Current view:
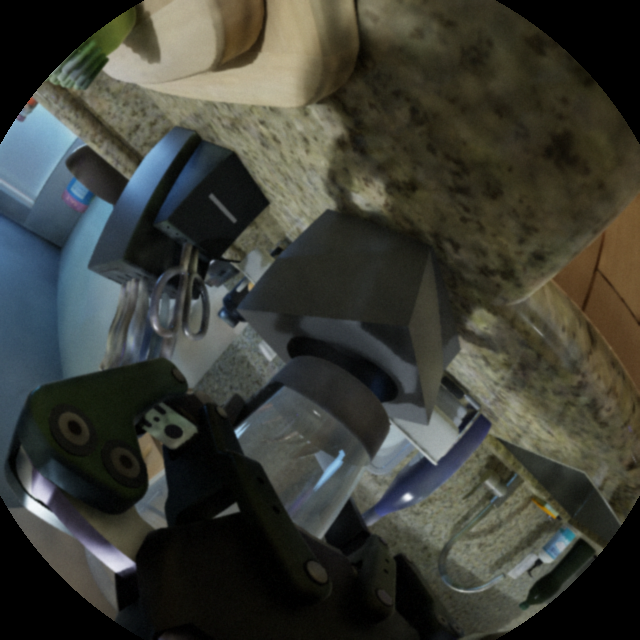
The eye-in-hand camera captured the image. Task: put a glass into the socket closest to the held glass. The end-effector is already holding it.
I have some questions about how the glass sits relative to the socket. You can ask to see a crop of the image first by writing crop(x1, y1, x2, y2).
crop(230, 320, 470, 560)
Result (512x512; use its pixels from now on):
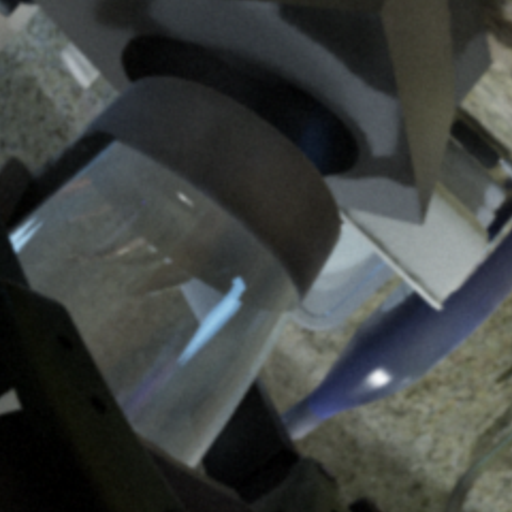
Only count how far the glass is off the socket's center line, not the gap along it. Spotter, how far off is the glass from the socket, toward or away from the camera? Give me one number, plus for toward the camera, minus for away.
+6 mm
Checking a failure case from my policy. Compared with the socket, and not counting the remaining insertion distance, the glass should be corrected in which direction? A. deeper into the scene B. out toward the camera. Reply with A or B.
A
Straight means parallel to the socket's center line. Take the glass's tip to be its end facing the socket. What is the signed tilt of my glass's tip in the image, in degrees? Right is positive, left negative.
12°
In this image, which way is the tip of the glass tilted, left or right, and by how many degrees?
Right, 12 degrees
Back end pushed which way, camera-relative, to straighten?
Away from the camera.
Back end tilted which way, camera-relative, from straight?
Toward the camera.
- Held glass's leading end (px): (231, 167)
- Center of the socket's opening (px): (235, 116)
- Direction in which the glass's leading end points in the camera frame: [0.60, -0.58, 0.55]
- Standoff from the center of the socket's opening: 17 mm
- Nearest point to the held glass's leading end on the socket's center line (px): (212, 163)
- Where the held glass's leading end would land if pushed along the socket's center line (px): (254, 118)
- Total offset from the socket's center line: 8 mm
